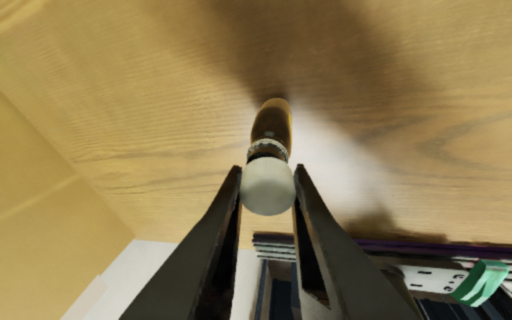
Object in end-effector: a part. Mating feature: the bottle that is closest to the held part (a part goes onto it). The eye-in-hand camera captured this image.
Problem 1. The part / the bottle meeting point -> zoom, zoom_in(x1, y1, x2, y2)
zoom_in(230, 130, 330, 230)
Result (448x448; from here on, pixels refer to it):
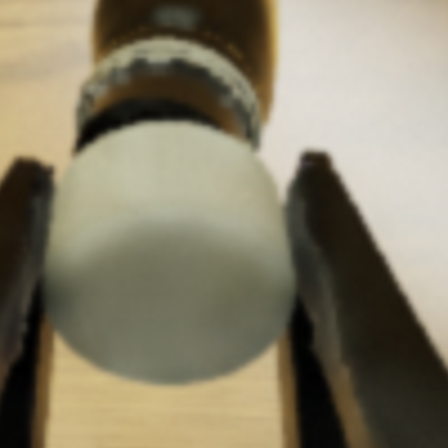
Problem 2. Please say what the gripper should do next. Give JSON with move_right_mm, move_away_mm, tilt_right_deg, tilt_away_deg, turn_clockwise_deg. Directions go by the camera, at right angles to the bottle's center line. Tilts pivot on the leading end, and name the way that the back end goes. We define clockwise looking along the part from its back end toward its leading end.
{"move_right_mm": -2.9, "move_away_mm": 0.1, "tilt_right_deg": -8, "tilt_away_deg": 1, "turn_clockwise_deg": 0}
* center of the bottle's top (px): (154, 174)
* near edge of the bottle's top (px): (171, 101)
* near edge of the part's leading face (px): (190, 121)
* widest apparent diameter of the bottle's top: 173 px
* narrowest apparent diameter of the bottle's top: 139 px
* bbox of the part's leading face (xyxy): [53, 120, 281, 298]
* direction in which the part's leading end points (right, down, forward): [0.05, -0.54, 0.84]
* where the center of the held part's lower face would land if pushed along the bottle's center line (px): (174, 179)
